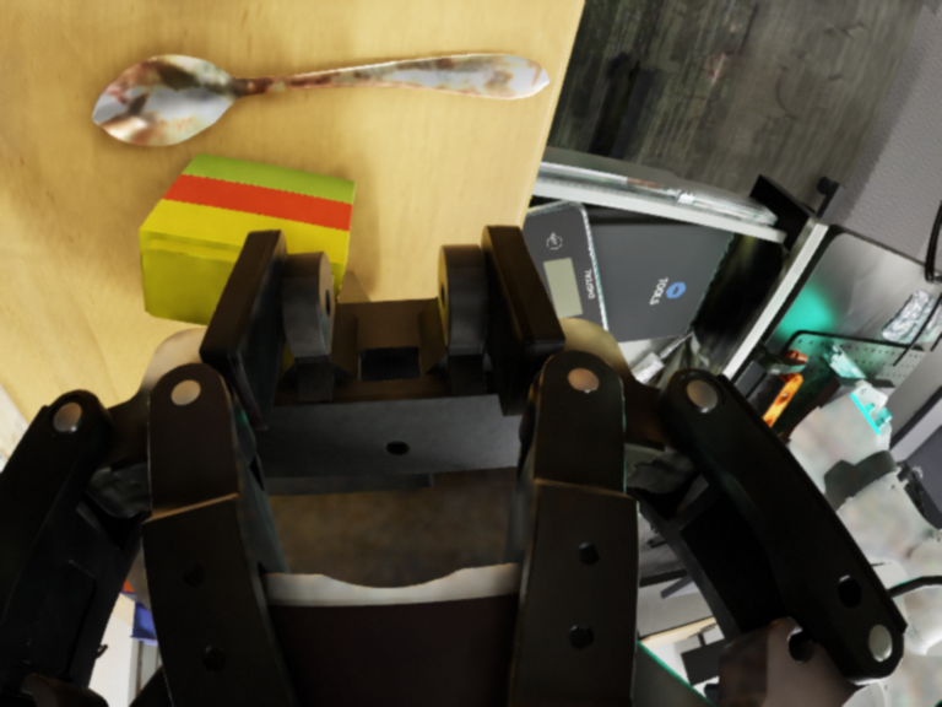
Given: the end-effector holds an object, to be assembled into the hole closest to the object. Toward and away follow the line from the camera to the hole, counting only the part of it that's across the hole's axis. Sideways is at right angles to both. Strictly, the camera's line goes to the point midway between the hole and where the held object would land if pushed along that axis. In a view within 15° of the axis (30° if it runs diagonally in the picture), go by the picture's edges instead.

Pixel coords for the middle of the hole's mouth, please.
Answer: [303, 445]
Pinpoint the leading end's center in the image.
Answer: [396, 424]
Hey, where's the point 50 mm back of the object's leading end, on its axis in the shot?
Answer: [383, 279]
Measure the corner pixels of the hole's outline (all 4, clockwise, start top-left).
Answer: [200, 407], [423, 391], [434, 486], [180, 499]
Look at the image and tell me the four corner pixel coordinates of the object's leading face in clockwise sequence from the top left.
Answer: [272, 386], [516, 371], [542, 463], [258, 483]
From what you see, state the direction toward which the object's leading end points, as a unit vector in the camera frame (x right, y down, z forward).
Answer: [-0.06, 0.71, 0.70]
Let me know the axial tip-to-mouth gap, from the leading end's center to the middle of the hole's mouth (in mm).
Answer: 11 mm
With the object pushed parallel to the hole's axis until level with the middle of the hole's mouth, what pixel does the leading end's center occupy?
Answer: [398, 446]
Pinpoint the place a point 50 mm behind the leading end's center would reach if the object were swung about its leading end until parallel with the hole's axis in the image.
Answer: [380, 280]
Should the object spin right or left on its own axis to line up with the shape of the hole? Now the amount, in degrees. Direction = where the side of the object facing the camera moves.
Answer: 0°
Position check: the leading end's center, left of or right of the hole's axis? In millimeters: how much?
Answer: Right, 28 mm
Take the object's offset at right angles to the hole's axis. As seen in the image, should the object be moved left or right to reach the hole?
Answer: Left
